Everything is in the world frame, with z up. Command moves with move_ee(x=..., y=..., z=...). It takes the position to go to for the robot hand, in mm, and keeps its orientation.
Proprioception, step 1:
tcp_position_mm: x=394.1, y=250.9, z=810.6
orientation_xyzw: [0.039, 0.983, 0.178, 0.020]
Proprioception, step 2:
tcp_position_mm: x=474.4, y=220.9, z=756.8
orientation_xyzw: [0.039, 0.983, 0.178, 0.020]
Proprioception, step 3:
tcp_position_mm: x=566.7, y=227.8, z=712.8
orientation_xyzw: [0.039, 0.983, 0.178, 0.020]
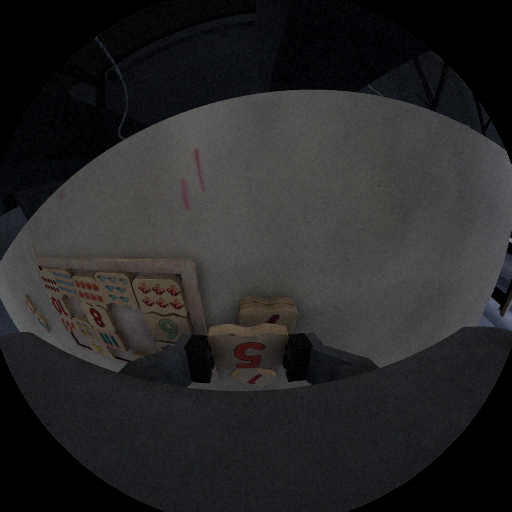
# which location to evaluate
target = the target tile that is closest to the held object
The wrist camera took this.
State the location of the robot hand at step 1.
x=394.1, y=250.9, z=810.6
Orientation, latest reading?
[0.039, 0.983, 0.178, 0.020]
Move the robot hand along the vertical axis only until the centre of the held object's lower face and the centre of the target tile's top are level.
move_ee(x=566.7, y=227.8, z=688.3)
